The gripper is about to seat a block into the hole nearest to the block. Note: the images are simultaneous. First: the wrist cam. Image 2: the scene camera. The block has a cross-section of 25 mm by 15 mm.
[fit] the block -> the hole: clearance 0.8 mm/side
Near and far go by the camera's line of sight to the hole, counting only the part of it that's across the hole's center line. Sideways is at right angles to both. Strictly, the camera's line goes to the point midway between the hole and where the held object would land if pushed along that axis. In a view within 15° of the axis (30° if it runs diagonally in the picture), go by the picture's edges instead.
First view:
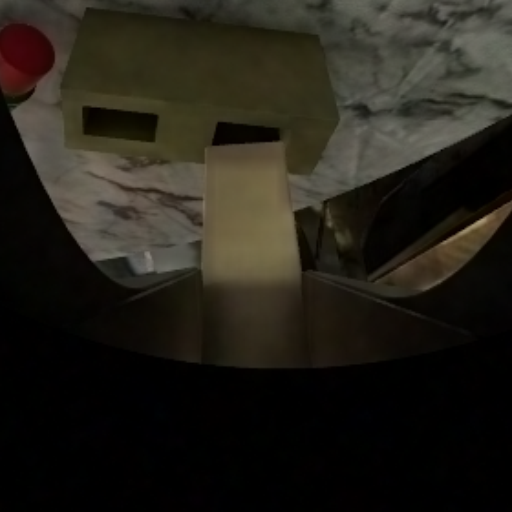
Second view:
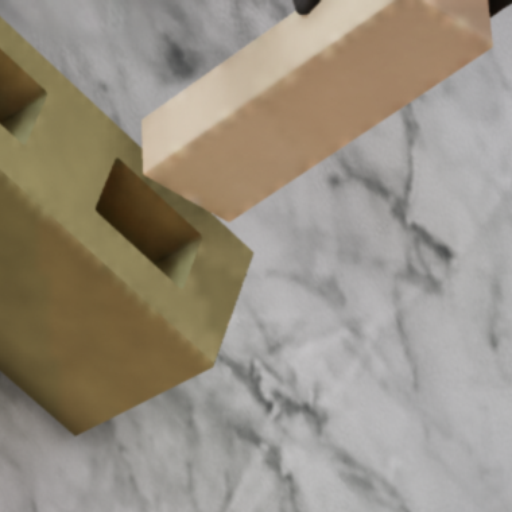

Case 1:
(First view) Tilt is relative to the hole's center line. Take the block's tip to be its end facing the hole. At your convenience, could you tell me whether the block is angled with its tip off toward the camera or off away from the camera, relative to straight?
Away
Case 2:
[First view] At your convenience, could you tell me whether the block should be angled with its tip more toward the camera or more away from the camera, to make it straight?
Toward
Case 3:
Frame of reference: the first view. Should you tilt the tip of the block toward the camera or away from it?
toward
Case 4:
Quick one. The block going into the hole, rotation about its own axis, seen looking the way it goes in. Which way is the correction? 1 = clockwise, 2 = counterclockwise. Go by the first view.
1
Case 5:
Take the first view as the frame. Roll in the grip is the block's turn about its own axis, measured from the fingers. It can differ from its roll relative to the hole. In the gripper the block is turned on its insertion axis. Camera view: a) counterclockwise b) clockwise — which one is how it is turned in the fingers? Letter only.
a
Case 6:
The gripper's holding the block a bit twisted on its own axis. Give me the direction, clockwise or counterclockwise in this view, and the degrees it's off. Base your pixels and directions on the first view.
Counterclockwise, 5°
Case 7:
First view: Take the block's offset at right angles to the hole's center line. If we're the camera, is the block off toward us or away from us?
toward us
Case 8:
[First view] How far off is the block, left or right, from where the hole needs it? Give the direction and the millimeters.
2.0 mm left
